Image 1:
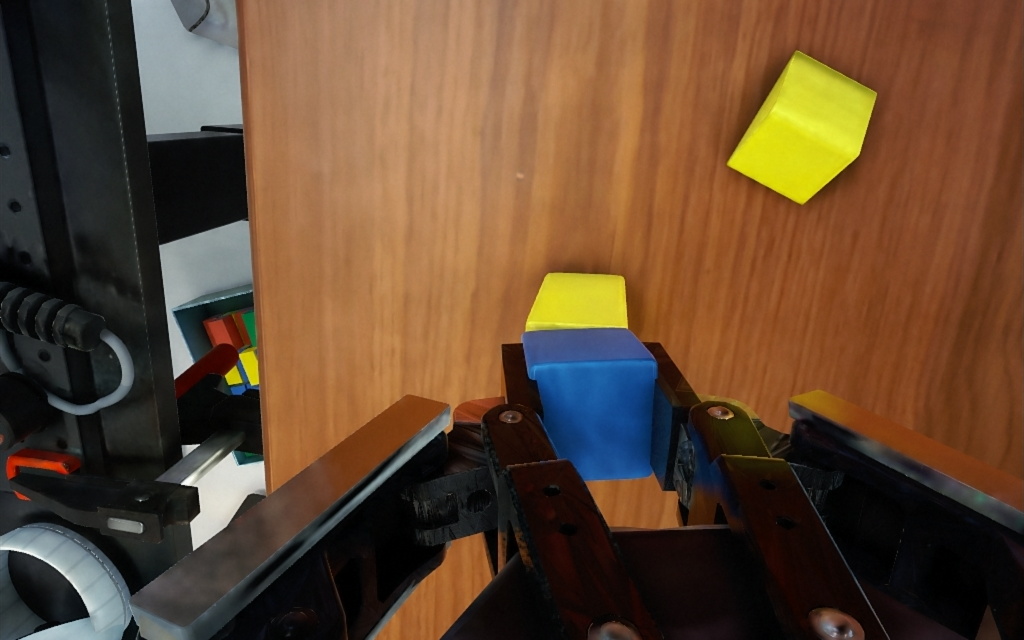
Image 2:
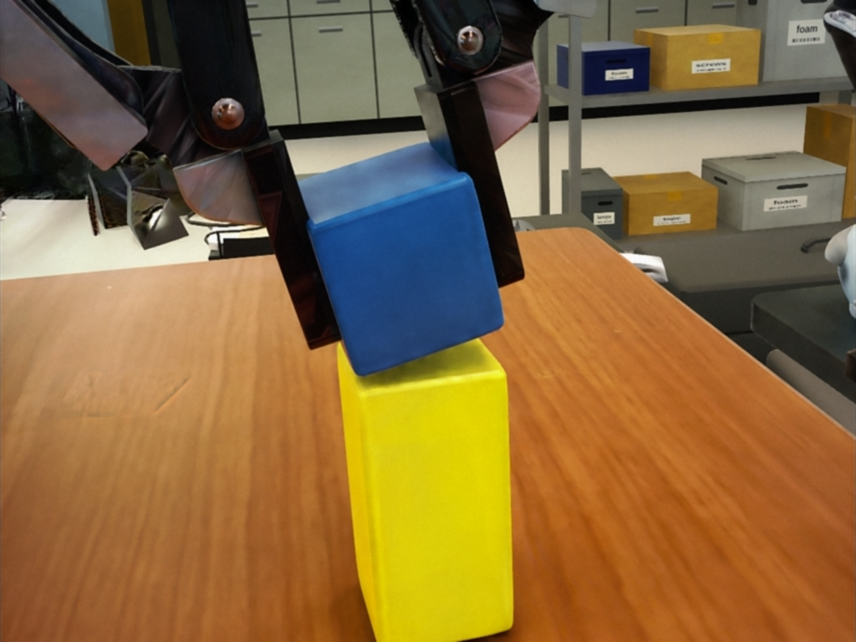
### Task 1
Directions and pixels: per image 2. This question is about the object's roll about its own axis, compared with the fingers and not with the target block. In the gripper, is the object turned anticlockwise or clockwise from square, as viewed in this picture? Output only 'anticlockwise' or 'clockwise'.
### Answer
anticlockwise
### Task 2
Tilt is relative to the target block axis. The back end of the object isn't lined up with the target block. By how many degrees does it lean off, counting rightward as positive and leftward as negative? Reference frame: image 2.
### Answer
-10.7°
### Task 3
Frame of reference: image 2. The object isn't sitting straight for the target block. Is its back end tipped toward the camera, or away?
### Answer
Toward
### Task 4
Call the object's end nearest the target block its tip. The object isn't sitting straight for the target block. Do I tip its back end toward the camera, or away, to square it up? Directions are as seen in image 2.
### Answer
Away
